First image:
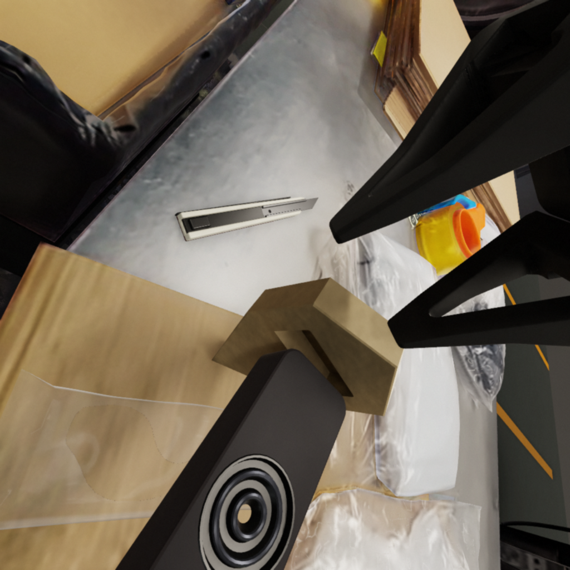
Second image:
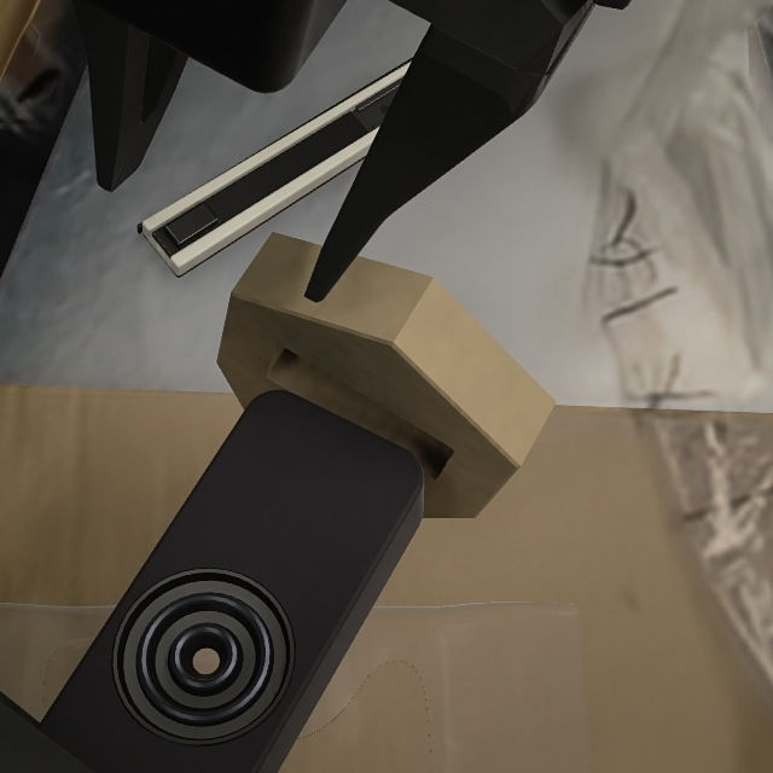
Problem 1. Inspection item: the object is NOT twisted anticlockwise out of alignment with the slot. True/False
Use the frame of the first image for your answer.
False
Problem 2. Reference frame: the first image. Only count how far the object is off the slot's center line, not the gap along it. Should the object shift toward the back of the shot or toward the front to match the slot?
Toward the front
